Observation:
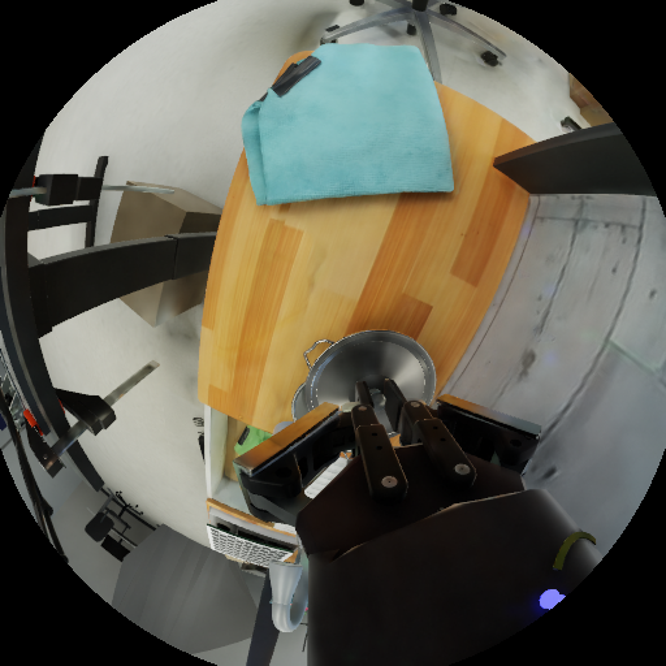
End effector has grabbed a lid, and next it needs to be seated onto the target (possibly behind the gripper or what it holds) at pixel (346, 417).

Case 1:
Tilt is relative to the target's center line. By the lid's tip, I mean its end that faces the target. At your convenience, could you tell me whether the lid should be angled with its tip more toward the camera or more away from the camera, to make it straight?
Toward
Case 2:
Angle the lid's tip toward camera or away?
toward
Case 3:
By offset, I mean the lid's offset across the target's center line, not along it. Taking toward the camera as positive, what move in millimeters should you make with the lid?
-37 mm
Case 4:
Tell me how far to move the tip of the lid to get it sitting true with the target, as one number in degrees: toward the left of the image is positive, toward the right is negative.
-7.7°
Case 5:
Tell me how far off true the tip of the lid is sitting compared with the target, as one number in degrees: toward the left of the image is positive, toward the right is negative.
7.7°
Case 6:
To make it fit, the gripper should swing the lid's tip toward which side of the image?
Right
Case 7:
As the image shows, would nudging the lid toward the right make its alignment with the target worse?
Yes
